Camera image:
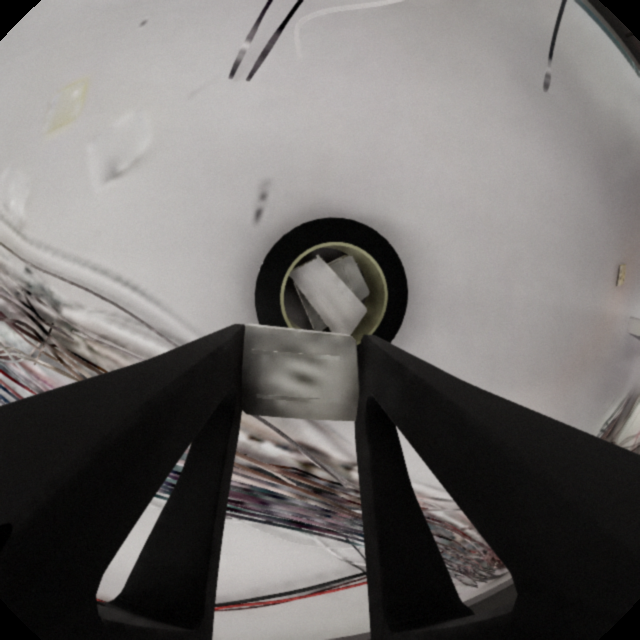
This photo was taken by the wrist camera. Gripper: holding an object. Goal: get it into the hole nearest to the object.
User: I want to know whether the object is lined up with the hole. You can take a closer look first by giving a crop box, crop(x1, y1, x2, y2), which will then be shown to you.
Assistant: crop(160, 170, 440, 450)
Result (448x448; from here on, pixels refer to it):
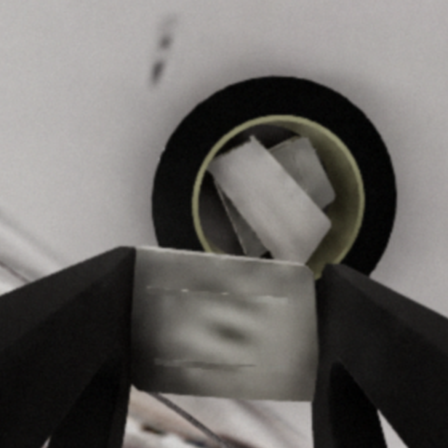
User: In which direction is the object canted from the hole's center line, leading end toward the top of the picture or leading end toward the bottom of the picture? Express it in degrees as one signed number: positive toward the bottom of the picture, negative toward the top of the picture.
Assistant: 11
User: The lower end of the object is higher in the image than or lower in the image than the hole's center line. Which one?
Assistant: Lower
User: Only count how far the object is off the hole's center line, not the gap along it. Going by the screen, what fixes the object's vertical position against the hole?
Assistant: Bring it higher
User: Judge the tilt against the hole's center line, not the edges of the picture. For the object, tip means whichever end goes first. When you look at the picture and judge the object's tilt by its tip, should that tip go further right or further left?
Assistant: The tip should go further left.
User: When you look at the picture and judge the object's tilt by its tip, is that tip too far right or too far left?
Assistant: The tip is too far right.
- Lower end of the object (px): [225, 318]
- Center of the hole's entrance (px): [282, 204]
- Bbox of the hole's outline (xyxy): [198, 120, 359, 284]
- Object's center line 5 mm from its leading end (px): [226, 324]
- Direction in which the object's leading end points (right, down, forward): [-0.09, -0.02, 1.00]
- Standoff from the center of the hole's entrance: 32 mm
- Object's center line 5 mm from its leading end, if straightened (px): [229, 330]
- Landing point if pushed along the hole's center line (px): [208, 266]
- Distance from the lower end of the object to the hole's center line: 21 mm
